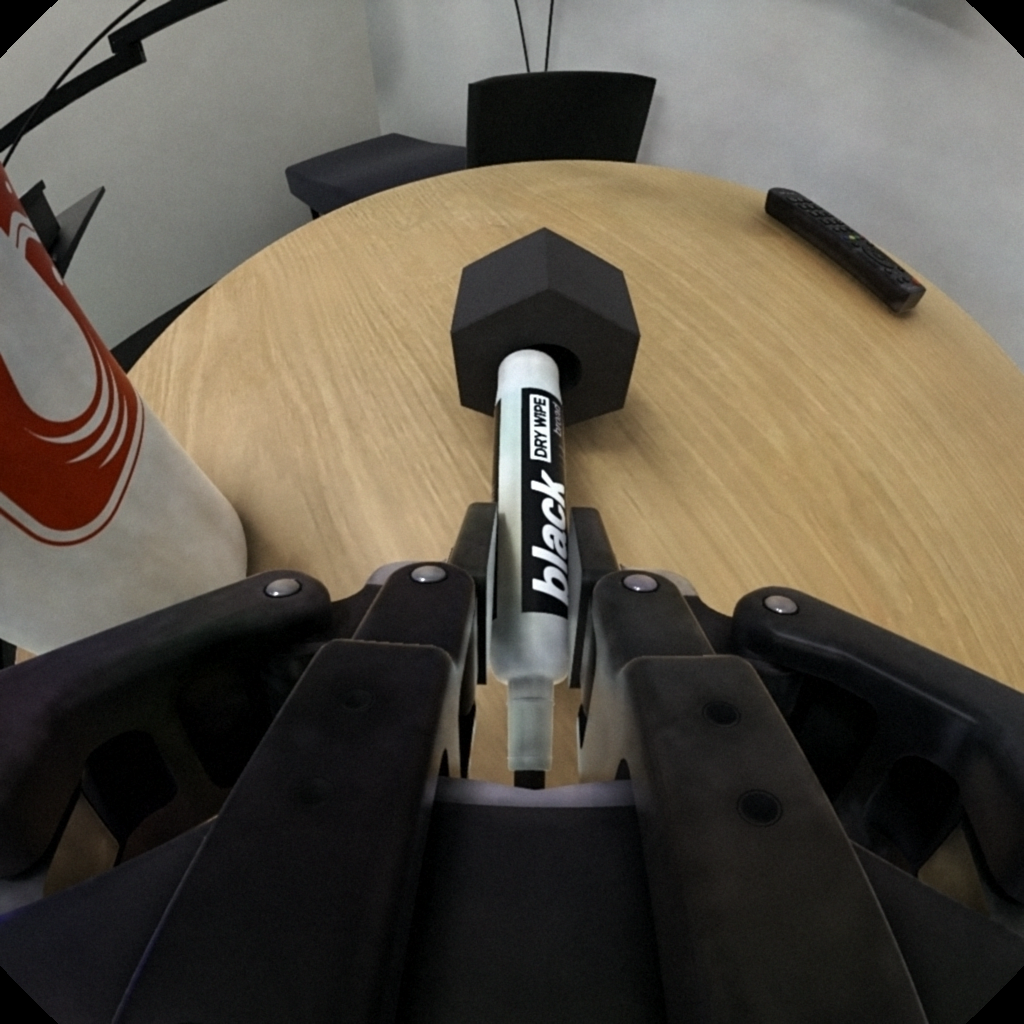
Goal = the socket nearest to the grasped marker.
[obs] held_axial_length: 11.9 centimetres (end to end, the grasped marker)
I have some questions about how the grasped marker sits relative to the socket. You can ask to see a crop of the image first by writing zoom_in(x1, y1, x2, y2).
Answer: zoom_in(340, 230, 670, 560)
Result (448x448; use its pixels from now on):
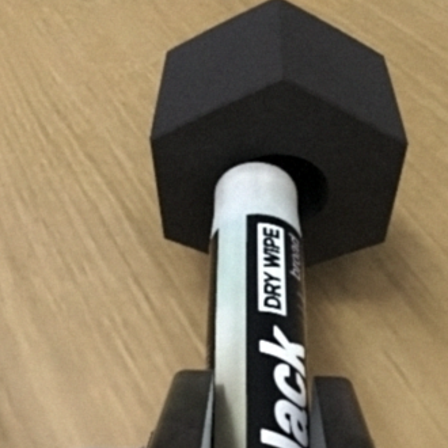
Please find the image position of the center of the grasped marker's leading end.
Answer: (255, 193)
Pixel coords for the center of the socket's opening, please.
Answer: (277, 193)
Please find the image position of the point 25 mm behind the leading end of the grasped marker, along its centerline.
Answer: (256, 270)
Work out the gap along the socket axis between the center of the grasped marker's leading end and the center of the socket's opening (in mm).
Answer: 2.0
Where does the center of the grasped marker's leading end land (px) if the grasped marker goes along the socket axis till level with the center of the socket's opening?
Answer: (255, 187)
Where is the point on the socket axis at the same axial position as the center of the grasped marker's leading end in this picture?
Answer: (277, 199)
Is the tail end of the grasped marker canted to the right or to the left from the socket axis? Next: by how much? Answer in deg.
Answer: 1 degree right
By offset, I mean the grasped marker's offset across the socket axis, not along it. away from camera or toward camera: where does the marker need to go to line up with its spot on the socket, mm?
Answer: away from camera, 1.9 mm
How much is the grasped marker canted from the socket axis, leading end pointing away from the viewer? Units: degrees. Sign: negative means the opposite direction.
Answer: 5
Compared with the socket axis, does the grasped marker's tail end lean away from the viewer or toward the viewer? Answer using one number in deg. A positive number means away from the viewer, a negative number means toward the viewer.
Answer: -5
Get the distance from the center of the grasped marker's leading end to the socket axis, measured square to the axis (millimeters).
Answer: 5.4
